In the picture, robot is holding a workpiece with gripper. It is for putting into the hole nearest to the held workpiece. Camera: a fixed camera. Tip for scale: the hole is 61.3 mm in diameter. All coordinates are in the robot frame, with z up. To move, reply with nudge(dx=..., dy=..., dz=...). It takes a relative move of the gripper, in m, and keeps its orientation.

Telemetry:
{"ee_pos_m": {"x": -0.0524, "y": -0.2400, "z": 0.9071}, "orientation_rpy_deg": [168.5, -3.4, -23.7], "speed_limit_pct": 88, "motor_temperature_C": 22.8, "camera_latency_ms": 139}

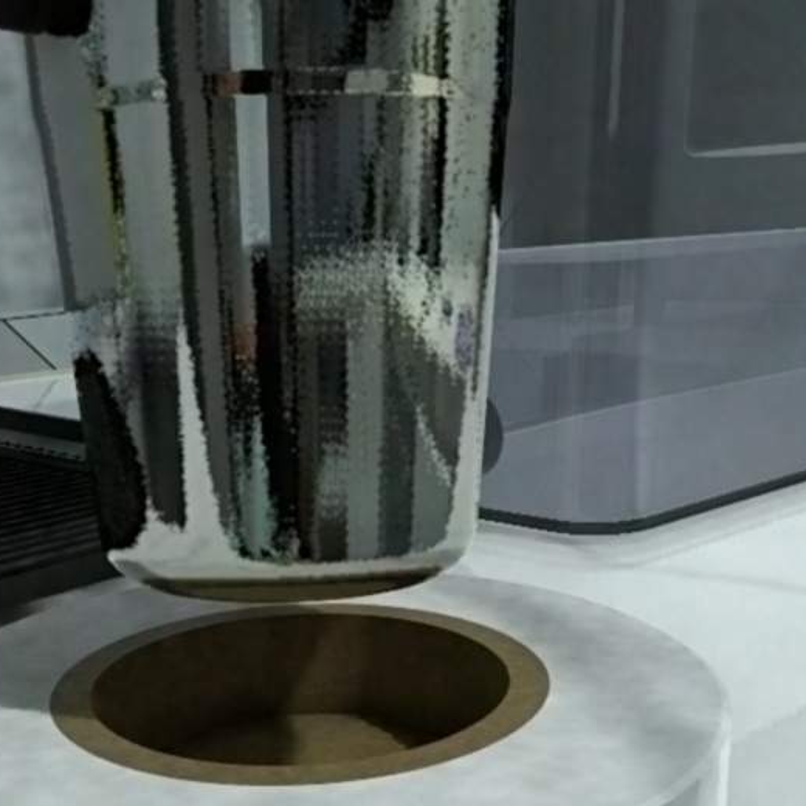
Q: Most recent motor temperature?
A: 22.8 C
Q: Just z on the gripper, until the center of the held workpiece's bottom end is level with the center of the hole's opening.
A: nudge(dx=0.0000, dy=0.0000, dz=-0.0146)
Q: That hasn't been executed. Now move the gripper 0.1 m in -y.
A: nudge(dx=0.0000, dy=-0.1000, dz=0.0000)
